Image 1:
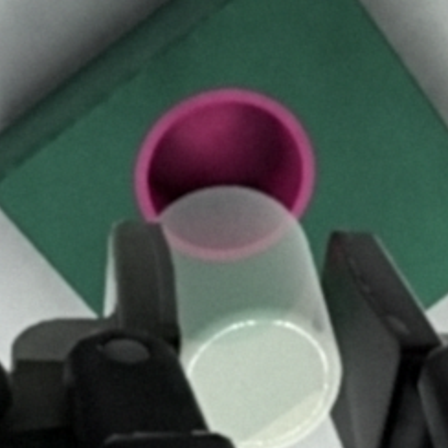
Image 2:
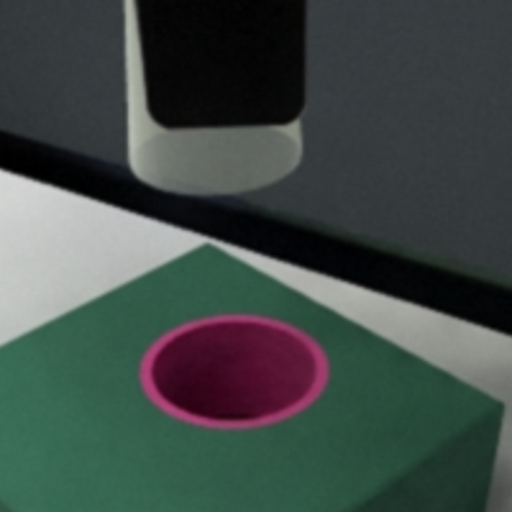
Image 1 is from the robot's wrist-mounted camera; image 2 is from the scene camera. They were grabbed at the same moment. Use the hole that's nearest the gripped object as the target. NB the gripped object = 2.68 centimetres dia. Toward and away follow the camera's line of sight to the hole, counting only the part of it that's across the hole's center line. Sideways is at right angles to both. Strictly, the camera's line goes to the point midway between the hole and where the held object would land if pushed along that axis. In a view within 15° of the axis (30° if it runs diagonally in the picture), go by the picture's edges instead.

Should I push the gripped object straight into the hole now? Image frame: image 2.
Not yet. Tilt the gripped object's rear end 2° towards the camera, pivoting on its leading end. Move the gripped object 2.3 mm right and 6.4 mm towards the camera. Then push it straight in.
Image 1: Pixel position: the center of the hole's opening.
(225, 177)
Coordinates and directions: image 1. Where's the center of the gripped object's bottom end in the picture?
(222, 267)
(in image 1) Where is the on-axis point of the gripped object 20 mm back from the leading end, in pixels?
(241, 329)
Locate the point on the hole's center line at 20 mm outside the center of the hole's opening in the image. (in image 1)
(246, 217)
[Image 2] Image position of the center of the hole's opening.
(234, 368)
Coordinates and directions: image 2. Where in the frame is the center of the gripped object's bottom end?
(215, 156)
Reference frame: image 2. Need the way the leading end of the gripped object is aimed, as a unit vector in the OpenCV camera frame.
[0.07, 0.74, 0.67]
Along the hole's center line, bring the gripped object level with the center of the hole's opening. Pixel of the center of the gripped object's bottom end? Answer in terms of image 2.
(220, 347)
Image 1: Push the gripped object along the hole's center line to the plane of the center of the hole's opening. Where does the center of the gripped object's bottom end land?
(189, 187)
